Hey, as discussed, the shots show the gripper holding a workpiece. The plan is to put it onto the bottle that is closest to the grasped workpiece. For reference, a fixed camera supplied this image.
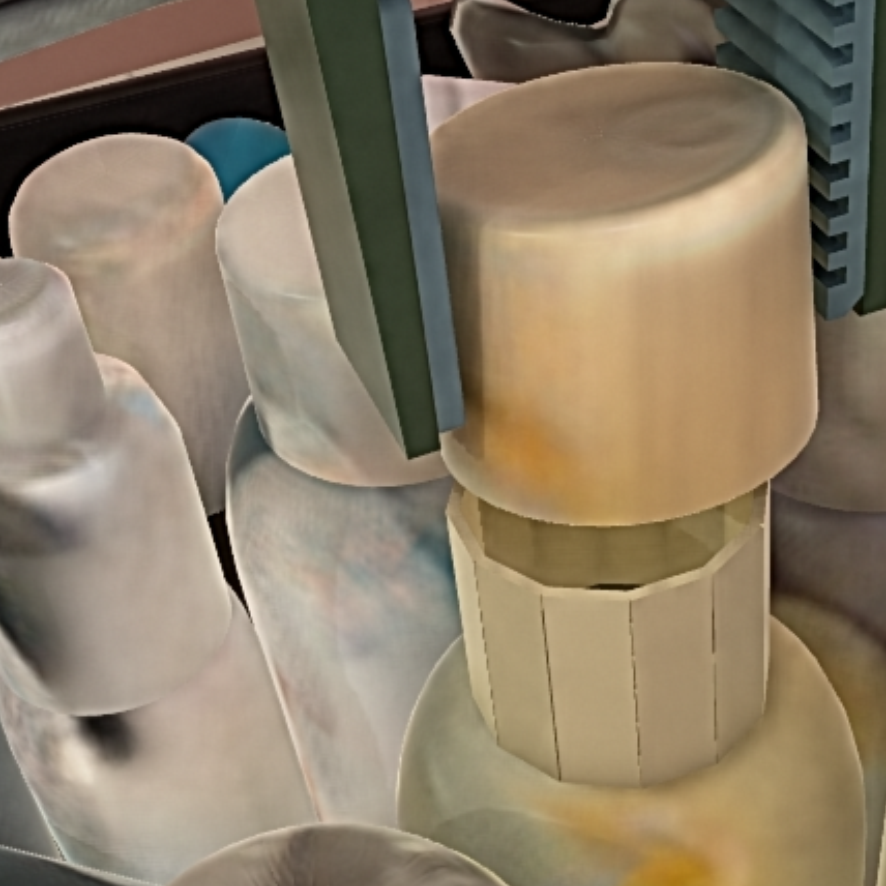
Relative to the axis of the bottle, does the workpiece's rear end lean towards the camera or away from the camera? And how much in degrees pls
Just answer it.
Away, 6.7°
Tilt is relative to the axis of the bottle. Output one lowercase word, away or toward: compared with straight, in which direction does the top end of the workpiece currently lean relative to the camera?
away
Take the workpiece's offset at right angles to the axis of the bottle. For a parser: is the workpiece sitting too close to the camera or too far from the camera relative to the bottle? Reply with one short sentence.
It is too far from the camera.
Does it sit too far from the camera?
Yes.
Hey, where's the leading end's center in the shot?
(625, 421)
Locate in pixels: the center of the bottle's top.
(606, 490)
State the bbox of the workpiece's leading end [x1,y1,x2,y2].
[440, 327, 817, 528]
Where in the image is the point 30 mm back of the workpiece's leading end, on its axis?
(596, 161)
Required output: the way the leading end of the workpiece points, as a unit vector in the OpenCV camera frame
[0.19, 0.81, 0.56]
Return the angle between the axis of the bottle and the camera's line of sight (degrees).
49.4°
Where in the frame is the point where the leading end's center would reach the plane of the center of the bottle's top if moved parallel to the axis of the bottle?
(626, 452)
